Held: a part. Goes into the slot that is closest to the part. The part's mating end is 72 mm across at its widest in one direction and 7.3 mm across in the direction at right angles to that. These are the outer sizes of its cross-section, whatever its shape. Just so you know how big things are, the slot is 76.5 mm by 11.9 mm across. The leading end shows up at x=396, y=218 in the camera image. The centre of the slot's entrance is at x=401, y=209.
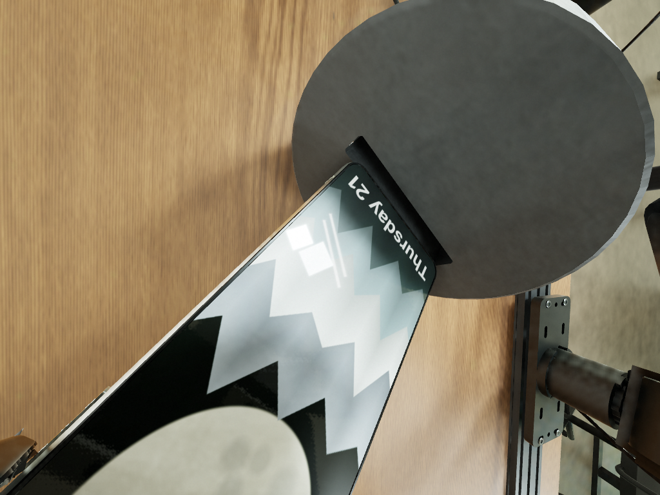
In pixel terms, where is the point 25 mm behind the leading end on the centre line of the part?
x=374, y=253
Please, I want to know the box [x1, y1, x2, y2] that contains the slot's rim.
[343, 133, 454, 266]
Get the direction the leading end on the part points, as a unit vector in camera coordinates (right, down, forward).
[0.54, -0.68, 0.50]
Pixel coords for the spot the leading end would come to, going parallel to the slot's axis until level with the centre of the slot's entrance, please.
x=398, y=215
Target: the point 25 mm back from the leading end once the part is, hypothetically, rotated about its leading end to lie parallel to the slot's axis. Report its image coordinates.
x=375, y=253
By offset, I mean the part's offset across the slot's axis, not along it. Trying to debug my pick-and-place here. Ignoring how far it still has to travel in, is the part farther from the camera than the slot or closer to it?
Farther
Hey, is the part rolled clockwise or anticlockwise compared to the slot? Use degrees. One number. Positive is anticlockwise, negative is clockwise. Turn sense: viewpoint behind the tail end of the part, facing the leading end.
-1
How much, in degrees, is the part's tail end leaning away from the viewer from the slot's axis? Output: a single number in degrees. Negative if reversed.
+1
